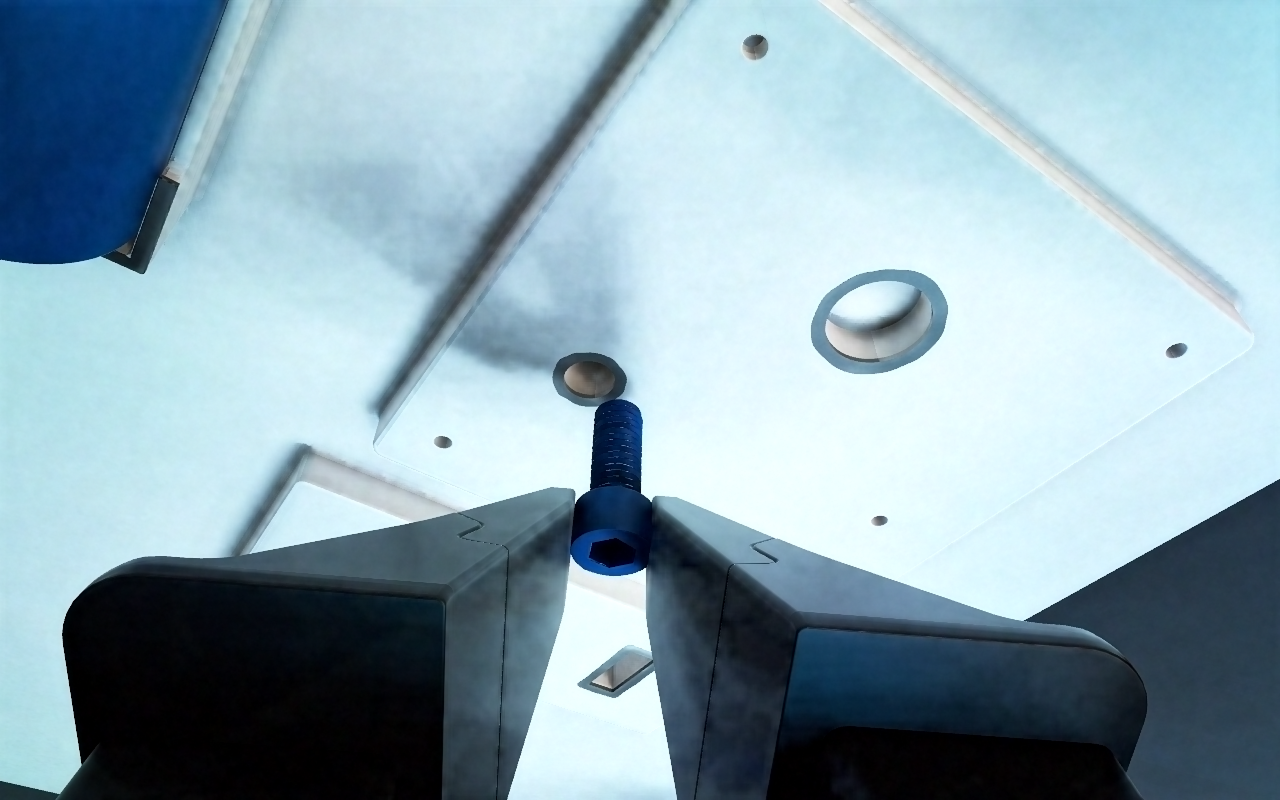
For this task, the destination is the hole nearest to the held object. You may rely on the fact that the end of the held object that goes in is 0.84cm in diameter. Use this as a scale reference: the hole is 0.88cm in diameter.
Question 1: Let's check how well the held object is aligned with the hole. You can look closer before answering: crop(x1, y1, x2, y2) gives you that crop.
crop(490, 280, 800, 590)
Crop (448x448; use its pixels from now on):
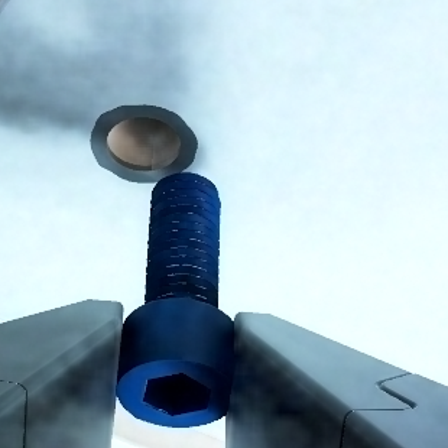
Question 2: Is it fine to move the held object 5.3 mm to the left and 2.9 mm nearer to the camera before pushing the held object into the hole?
No. Swing the held object's rear end 2.5° nearer to the camera, pivoting on its leading end. Then make that move, and push it straight in.
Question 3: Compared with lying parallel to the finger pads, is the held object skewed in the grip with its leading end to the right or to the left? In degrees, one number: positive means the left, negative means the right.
0.7
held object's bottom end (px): (186, 195)
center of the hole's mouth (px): (143, 144)
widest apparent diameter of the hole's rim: 74 px
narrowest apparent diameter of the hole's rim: 53 px
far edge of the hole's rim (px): (142, 171)
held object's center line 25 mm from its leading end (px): (177, 372)
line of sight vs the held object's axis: 47.9°
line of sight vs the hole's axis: 43.4°
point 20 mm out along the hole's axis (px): (135, 271)
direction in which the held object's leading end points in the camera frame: [0.02, -0.73, 0.68]
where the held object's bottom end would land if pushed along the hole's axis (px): (187, 164)
